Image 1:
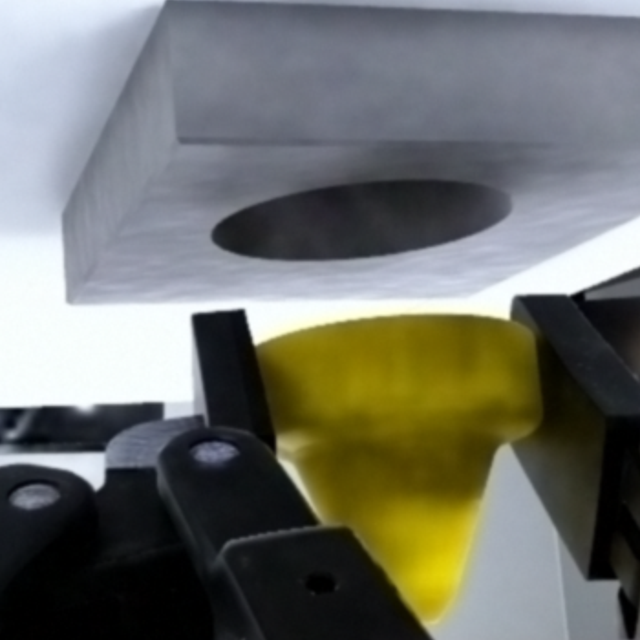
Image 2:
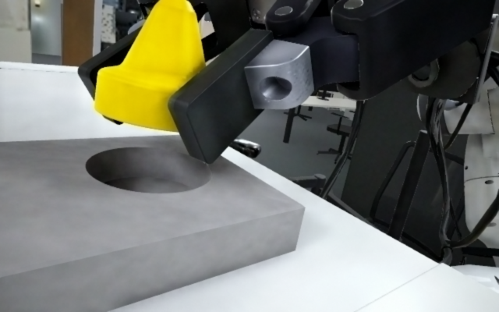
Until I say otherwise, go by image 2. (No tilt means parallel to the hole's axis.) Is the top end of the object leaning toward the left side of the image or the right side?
Right side

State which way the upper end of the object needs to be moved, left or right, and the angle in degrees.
Left, 3 degrees

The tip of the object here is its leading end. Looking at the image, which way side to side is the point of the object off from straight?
Left

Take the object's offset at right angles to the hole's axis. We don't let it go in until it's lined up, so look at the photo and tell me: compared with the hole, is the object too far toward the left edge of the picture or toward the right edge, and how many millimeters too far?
Toward the right edge, 1 mm

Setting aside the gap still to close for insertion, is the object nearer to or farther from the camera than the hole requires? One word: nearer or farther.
nearer

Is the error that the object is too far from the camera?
No

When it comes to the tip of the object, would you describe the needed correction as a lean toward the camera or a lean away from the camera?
Away

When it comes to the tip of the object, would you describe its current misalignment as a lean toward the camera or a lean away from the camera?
Toward
